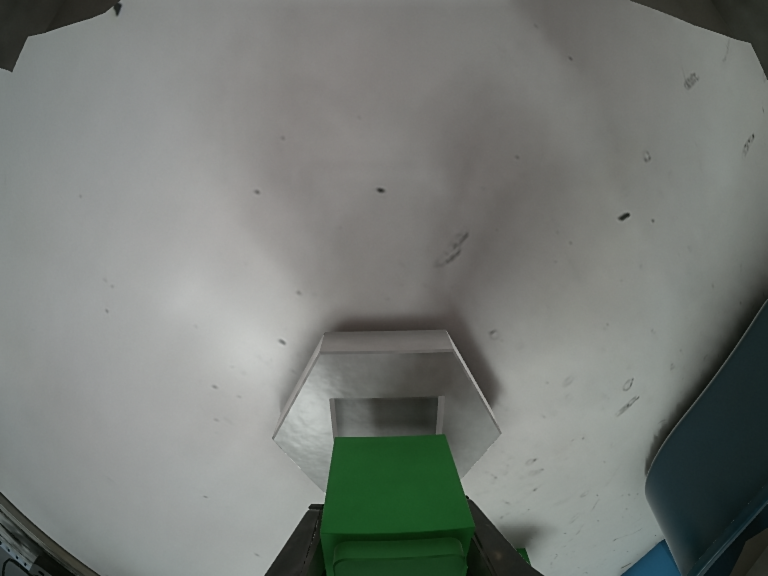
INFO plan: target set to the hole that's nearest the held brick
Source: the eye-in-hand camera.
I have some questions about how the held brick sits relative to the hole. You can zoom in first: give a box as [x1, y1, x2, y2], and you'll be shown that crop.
[270, 316, 530, 576]
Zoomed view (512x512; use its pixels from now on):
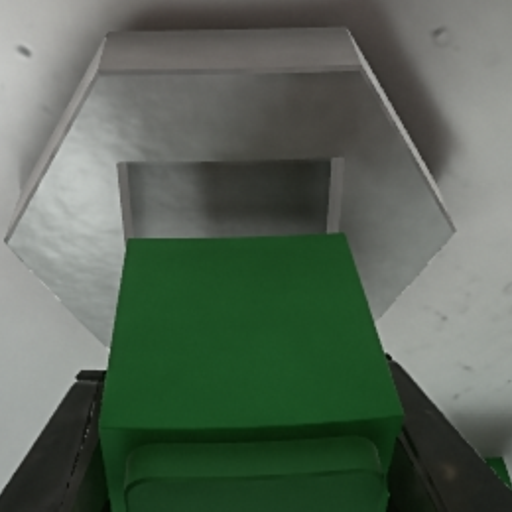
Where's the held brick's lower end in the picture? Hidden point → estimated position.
(237, 320)
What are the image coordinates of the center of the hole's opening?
(231, 247)
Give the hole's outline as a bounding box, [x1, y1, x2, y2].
[116, 156, 344, 320]
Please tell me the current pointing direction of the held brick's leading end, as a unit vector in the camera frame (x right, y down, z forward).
[-0.03, -0.18, 0.98]
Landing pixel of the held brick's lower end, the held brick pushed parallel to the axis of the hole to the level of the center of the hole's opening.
(235, 285)
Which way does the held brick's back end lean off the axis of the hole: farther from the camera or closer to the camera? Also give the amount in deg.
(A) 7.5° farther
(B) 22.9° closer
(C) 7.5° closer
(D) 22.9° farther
C
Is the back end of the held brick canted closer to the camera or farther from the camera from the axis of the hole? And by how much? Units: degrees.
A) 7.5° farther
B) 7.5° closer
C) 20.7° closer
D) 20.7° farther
B
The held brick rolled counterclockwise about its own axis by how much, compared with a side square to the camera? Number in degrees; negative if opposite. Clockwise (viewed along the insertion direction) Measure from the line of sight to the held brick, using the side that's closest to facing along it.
-3.0
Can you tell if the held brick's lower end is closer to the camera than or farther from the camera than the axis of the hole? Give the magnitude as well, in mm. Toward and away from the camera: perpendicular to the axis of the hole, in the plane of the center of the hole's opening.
8.4 mm farther
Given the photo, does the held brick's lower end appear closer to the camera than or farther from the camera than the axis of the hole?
Farther
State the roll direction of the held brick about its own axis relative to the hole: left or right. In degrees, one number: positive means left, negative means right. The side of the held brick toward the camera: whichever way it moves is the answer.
-0.4
